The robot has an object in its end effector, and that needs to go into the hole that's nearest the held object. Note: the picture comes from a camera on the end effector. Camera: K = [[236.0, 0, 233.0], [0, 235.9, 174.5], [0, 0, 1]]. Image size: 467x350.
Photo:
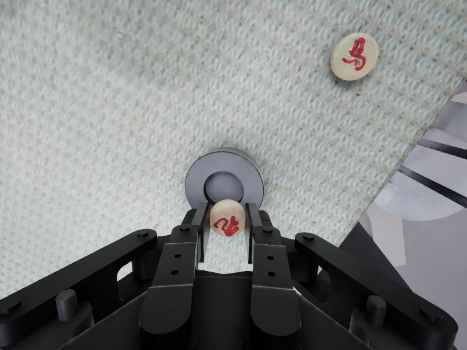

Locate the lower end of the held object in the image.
(227,214)
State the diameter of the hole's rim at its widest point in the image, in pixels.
41 px
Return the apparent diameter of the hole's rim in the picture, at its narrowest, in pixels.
37 px
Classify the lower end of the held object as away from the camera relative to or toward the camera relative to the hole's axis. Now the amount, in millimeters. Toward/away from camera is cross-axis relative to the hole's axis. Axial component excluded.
away, 12.4 mm
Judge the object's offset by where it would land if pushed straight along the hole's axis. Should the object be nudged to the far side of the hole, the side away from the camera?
No
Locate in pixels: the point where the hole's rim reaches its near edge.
(229,172)
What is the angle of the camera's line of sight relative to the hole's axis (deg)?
23.9°
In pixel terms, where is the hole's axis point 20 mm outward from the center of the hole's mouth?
(218,202)
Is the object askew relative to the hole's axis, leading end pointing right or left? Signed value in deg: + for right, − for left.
-6.5
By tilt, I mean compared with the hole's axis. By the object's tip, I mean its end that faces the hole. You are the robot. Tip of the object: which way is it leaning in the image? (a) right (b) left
b
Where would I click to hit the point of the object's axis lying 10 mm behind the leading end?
(227,221)
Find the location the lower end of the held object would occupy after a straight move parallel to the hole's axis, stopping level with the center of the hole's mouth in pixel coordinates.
(229,209)
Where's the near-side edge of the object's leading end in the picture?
(233,199)
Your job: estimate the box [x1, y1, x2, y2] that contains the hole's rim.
[203, 171, 243, 209]
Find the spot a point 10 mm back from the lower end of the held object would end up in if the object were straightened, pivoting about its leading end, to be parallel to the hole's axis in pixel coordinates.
(225,221)
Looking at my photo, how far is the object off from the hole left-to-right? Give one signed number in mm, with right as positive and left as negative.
+8.4 mm
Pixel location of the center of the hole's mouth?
(223,190)
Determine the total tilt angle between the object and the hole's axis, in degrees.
6.6°
